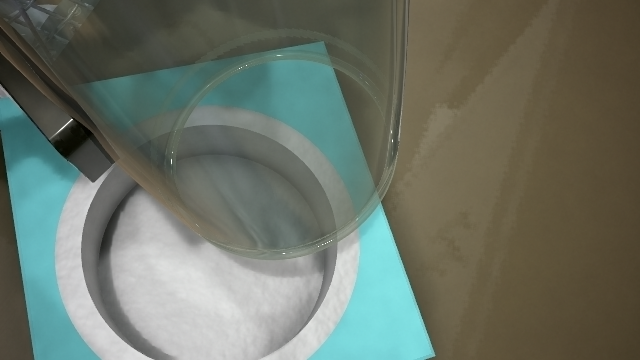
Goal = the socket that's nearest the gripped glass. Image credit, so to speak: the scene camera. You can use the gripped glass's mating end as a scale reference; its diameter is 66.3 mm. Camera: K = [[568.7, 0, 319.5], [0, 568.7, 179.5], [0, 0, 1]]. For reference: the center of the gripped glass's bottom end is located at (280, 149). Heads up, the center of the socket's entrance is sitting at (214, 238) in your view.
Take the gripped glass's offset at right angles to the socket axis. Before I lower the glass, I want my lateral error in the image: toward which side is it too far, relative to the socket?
The right.
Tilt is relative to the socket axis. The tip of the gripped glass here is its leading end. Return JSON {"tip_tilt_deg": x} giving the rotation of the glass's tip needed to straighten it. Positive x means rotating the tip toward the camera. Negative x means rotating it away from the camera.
{"tip_tilt_deg": -3}
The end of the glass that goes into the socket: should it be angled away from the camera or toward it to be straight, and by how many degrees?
Away from the camera, 3°
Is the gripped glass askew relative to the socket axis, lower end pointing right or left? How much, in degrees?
16° right
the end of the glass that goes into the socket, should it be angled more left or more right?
left
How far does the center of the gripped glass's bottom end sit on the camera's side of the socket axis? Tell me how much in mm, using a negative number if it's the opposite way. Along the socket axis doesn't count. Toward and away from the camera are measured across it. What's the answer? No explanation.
-23
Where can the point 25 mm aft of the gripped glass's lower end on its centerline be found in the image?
(260, 100)
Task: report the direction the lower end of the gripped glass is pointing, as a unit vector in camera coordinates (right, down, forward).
[0.12, 0.42, 0.90]
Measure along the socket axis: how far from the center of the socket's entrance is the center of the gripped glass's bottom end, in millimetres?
Can't tell exactly from nearly end-on: roughly 6 to 23 mm. A look from the side would settle it.
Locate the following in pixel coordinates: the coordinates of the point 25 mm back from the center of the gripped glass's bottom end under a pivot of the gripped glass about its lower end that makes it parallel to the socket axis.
(290, 106)
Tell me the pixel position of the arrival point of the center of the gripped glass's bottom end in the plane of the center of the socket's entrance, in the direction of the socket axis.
(275, 169)
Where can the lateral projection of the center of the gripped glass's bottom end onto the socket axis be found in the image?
(213, 222)
